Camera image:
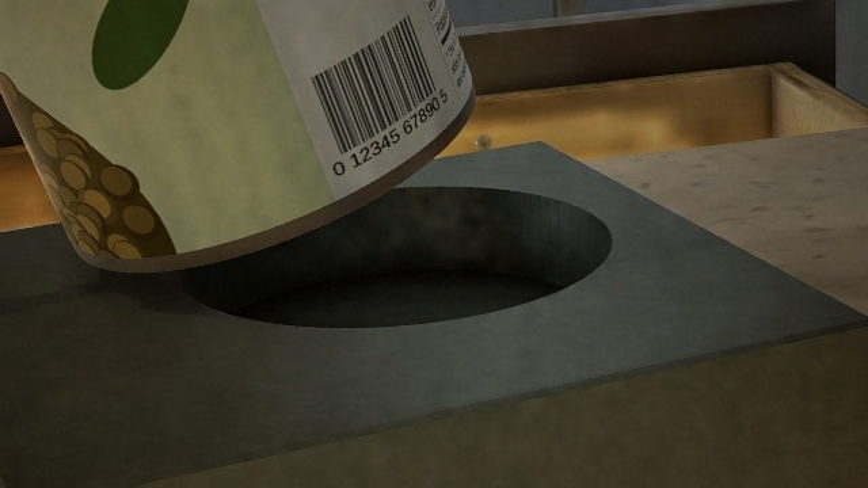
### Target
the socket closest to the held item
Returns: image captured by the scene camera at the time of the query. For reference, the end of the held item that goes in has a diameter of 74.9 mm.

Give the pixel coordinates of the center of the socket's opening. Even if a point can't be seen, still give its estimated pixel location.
(394, 249)

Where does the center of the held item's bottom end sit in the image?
(274, 163)

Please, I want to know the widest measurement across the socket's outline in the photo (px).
437

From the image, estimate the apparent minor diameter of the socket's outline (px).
137

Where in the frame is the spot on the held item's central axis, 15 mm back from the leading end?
(242, 86)

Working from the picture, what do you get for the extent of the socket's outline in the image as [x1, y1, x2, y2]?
[175, 186, 611, 328]

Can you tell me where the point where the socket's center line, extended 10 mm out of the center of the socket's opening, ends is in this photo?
(389, 194)

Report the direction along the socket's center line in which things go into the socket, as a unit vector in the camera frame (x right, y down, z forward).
[0.07, 0.95, 0.31]

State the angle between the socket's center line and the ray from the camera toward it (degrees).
72

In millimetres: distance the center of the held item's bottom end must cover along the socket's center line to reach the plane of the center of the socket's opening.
15.3 mm

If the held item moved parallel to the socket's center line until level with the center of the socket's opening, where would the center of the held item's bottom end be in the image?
(282, 246)

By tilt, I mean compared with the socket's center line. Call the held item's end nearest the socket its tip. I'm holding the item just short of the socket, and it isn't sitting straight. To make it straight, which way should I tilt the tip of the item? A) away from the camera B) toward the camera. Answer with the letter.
B

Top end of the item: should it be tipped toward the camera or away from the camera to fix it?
away

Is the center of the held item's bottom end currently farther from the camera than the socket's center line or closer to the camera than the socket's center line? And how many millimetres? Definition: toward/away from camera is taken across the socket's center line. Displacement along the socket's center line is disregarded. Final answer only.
7.3 mm farther

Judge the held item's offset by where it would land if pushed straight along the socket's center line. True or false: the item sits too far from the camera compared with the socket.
True

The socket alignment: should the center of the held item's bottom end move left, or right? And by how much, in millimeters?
19.4 mm right
